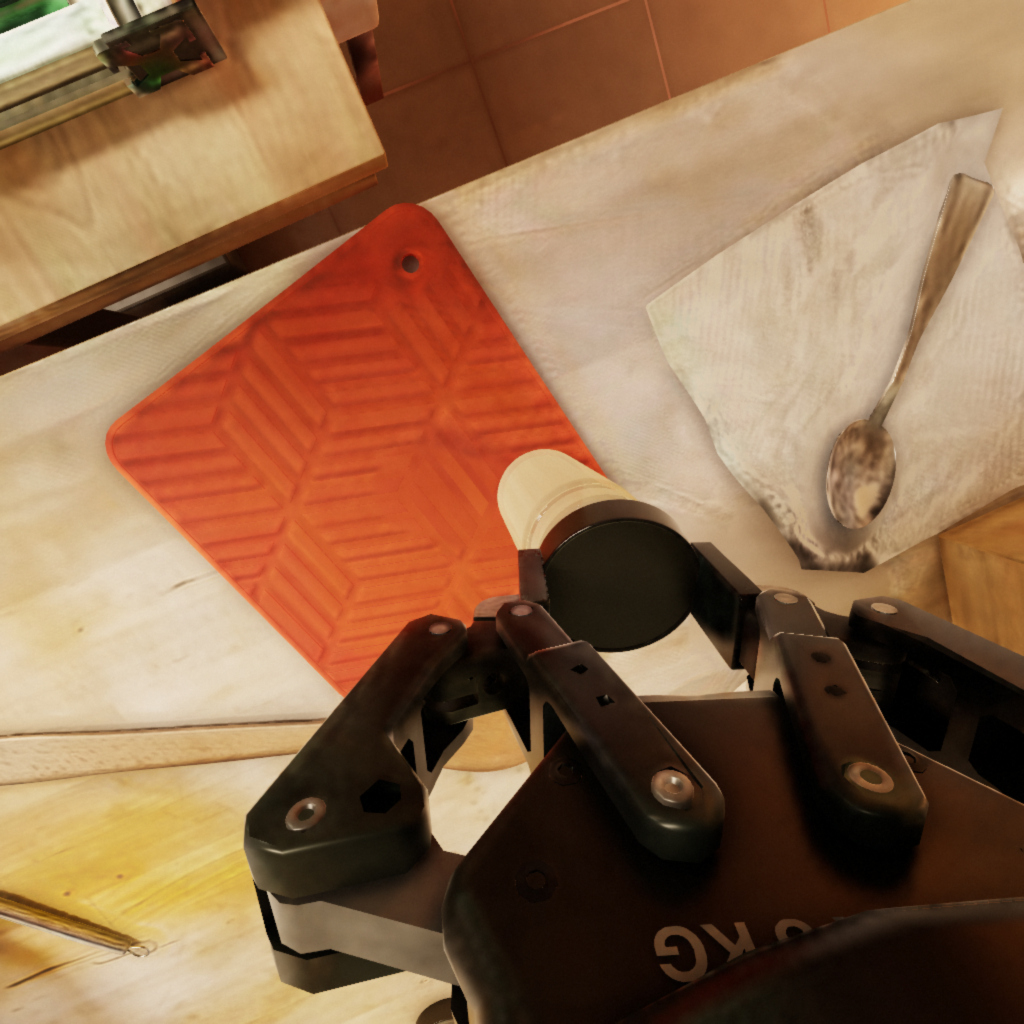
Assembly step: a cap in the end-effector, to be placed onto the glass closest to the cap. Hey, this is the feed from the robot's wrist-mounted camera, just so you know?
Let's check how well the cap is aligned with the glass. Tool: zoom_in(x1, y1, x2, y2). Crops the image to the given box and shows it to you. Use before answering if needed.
zoom_in(510, 470, 750, 710)
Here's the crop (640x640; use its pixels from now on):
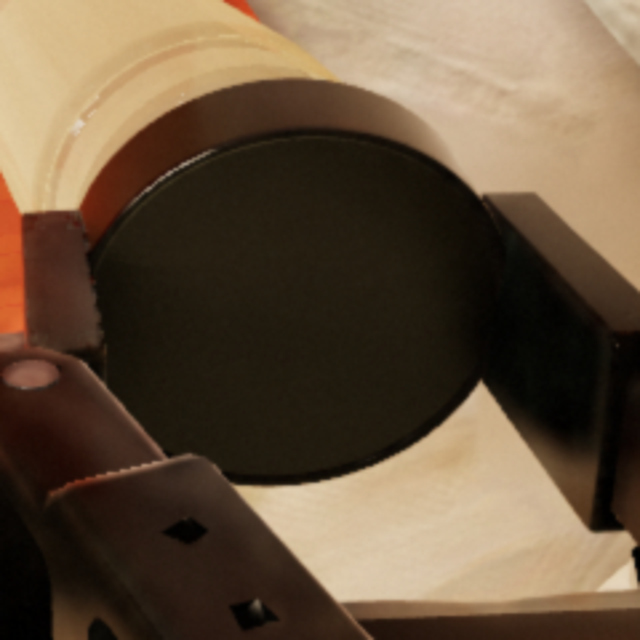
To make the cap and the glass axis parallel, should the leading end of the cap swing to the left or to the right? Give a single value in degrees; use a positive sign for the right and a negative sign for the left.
-6
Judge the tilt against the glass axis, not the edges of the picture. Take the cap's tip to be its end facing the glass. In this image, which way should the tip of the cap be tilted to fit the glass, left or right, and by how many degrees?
Left, 6 degrees
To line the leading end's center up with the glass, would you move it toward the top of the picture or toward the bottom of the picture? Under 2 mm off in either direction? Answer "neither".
neither
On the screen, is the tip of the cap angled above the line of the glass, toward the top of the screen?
Yes
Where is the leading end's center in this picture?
(271, 262)
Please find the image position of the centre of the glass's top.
(245, 239)
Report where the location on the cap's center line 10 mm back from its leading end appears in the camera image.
(288, 311)
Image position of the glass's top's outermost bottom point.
(237, 405)
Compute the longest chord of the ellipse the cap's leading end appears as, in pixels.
418
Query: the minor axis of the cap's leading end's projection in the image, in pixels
340
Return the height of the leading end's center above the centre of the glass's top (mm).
7.6
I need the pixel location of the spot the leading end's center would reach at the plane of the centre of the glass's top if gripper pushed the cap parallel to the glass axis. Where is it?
(251, 240)
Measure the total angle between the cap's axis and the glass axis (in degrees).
15
